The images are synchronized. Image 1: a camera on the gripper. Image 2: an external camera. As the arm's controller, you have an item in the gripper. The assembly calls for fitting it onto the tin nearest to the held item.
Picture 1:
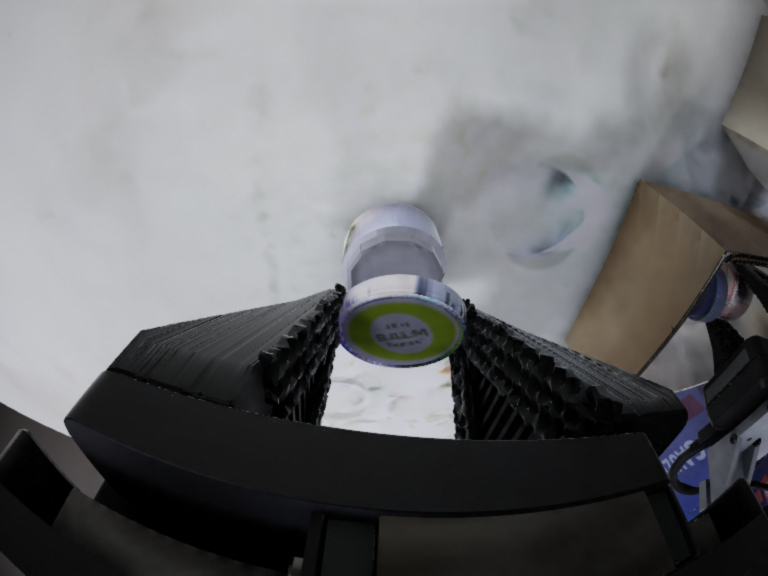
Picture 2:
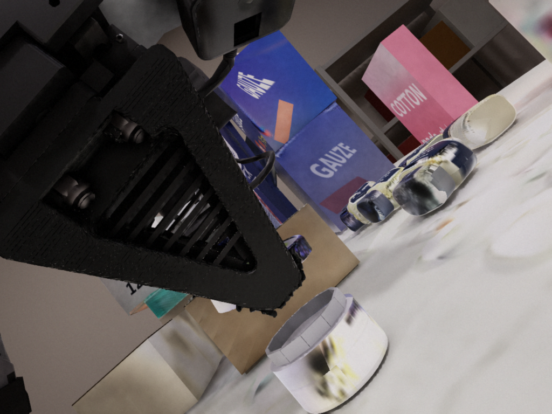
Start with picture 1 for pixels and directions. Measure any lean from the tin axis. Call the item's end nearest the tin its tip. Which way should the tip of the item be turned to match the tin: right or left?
Left
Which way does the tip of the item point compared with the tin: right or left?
Right
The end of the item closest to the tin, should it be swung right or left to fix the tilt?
It should be swung left.
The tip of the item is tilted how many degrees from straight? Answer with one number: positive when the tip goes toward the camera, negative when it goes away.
+6°
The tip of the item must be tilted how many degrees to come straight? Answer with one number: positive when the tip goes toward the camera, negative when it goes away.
-6°
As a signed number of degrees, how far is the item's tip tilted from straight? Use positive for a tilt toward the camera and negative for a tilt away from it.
+6°
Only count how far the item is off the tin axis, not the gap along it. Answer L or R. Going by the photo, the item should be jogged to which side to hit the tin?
L
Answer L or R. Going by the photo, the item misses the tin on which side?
R
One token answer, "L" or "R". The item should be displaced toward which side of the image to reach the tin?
L
